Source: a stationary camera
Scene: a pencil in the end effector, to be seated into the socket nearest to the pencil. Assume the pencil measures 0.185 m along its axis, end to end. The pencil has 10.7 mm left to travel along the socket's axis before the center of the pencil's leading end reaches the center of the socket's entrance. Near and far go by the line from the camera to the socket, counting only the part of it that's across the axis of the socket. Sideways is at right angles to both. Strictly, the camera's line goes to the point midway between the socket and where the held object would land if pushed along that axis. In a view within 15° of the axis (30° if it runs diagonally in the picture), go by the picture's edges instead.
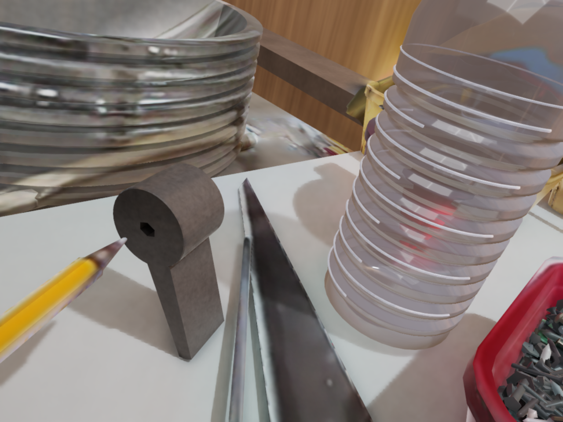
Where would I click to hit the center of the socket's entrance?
x=147, y=229

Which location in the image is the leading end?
x=125, y=238

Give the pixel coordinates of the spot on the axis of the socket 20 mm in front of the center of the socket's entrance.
x=114, y=251

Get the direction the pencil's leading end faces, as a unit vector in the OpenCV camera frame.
[0.20, -0.37, 0.91]

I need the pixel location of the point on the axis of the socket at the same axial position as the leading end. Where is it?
x=130, y=240

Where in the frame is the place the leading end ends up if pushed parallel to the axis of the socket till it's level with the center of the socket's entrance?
x=142, y=227

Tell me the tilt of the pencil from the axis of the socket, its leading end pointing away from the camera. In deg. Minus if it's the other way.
13

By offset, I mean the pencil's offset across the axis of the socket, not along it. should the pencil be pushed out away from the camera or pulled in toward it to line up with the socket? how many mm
pulled in toward the camera, 1.9 mm

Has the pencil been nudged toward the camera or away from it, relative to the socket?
Away from it
